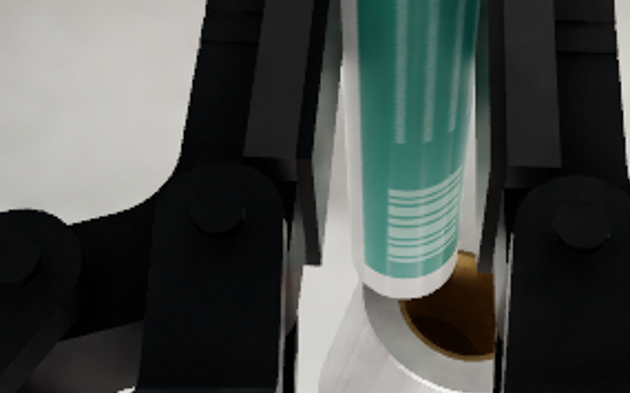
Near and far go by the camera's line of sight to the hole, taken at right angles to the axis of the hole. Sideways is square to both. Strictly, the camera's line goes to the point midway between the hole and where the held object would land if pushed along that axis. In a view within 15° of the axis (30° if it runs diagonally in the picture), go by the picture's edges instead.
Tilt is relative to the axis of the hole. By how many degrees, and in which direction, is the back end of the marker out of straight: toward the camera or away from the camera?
13°, toward the camera

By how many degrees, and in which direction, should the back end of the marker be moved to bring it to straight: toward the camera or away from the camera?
13°, away from the camera

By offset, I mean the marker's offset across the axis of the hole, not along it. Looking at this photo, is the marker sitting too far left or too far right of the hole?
It's sitting too far left.

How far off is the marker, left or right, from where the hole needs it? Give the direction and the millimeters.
12.0 mm left

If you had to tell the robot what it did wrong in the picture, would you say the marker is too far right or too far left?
I'd say it's too far left.

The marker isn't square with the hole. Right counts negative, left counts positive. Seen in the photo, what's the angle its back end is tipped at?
10°
